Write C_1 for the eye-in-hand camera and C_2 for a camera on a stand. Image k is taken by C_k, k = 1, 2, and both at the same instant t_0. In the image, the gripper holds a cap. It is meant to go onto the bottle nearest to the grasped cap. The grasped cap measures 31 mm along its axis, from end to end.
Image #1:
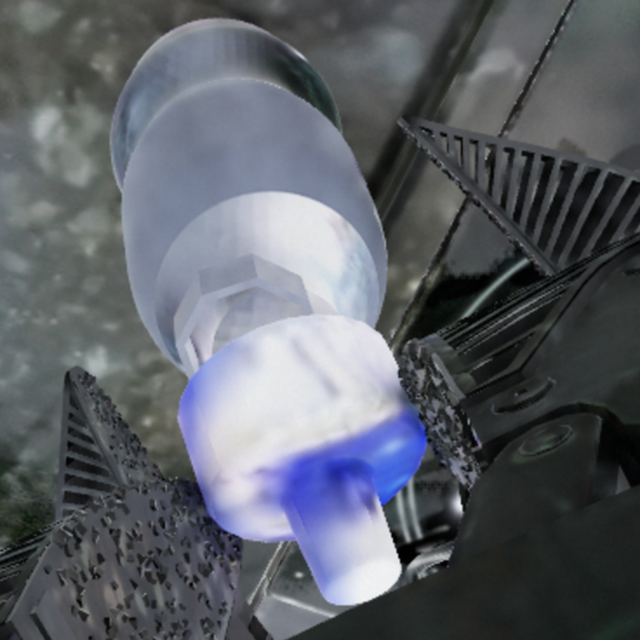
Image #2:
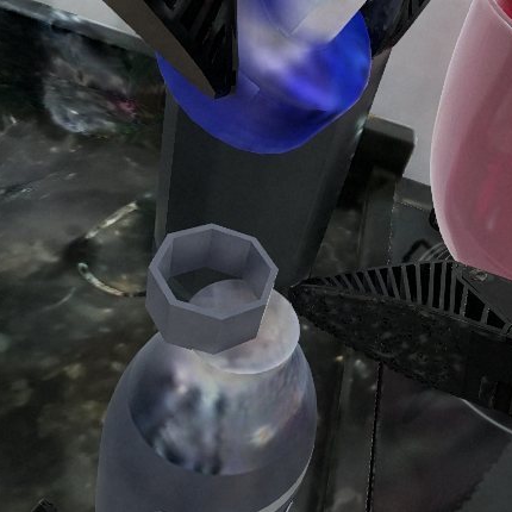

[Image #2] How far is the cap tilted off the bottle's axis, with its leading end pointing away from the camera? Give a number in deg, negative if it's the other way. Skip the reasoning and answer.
23

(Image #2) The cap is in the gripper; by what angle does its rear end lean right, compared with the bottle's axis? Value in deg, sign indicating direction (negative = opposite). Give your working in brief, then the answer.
Leading end at (246, 69)
10 mm back along its center line: (276, 36)
If it were straight, that would be at (257, 10)
The difference has a component of 23.4 px right
At about 6.91 px/mm, that's 23.4 / 6.91 = 3.4 mm
Its rear end leans asin(3.4 / 10) = 20° that way, so its leading end points left
So: 20

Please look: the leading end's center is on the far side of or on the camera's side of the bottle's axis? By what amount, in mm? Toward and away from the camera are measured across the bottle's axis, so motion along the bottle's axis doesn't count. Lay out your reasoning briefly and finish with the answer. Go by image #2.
Image #2: leading end at (246, 69), bottle at (216, 268)
Image #1: leading end at (284, 389), bottle at (251, 348)
Let g be the gap along the axis, d the offset away from image #2's camera, and s the offset to the right in image #2
s ≈ -1.5 mm
In image #2 it looks 32.6 mm out along the axis: 0.66 g + 0.75 d + 0.01 s = 32.6
In image #1 it looks 6.2 mm out along the axis: 0.39 g - 0.81 d + 0.43 s = 6.2
Solving: g = 38.1 mm, d = 9.9 mm
So: far side, 9.9 mm

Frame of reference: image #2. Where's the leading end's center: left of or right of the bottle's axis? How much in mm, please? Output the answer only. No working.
left, 1.5 mm
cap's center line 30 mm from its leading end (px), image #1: (360, 578)
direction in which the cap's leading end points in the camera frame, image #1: [-0.30, -0.74, 0.60]
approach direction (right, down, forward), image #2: [-0.32, 0.66, 0.68]
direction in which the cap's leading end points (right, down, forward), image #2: [-0.61, 0.25, 0.75]
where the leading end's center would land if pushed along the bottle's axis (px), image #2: (215, 231)
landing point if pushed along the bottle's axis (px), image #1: (260, 291)

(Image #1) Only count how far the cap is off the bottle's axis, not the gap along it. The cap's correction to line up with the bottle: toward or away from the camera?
Away
